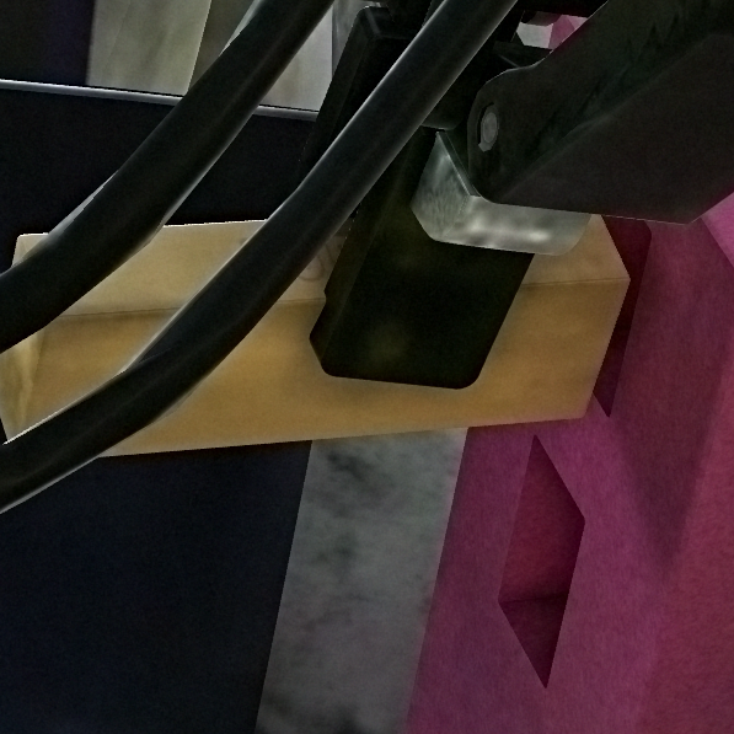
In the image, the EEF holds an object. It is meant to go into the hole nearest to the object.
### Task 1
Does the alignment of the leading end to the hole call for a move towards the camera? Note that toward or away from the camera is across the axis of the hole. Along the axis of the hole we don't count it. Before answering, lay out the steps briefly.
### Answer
Leading end at (589, 309), hole at (603, 284)
Gap along the axis ≈ 5.6 mm
Pushed straight in, it lands at (630, 306)
Its miss has a component of 24.9 px towards the camera
Scale that way ≈ 3.16 px/mm
Offset = 24.9 / 3.16 = 7.9 mm
So: No

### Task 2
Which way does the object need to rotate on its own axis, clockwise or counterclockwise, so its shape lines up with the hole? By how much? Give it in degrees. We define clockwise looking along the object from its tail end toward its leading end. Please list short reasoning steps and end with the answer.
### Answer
Across its leading end, its midline runs from (571, 268) to (608, 350)
Matched to the hole, that would run from (569, 275) to (610, 343)
So it's rolled about 9° clockwise
So: Counterclockwise, 9 degrees

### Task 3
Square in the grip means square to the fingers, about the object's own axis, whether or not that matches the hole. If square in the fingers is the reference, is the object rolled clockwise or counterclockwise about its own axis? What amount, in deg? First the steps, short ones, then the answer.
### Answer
Across its leading end, its midline runs from (571, 268) to (608, 350)
Square in the fingers, that would run from (569, 274) to (610, 344)
So it's rolled about 8° clockwise
So: Clockwise, 8 degrees

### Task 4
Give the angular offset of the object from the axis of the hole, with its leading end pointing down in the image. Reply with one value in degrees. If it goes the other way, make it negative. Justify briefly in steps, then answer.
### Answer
Leading end at (589, 309)
50 mm back along its center line: (215, 336)
If it were straight, that would be at (216, 339)
The difference has a component of 3.2 px up in the image
At about 8.16 px/mm, that's 3.2 / 8.16 = 0.4 mm
Its tail end leans asin(0.4 / 50) = 0° that way
So: 0

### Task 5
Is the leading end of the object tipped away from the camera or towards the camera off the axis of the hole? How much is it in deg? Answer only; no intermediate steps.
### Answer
0 degrees

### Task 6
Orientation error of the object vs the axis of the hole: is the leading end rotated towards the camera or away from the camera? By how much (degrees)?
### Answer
0 degrees

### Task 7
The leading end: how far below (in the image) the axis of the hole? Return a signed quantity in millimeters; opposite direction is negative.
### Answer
3.1

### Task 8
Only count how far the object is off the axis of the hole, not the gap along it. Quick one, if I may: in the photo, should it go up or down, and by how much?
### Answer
Up, 3.1 mm

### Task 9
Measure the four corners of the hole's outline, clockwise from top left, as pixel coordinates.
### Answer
(597, 148), (652, 233), (609, 419), (556, 332)

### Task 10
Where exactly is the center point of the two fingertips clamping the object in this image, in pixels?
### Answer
(367, 318)

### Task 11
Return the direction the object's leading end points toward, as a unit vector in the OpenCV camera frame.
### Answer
[0.93, -0.06, 0.37]

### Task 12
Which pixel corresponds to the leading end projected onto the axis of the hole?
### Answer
(563, 287)
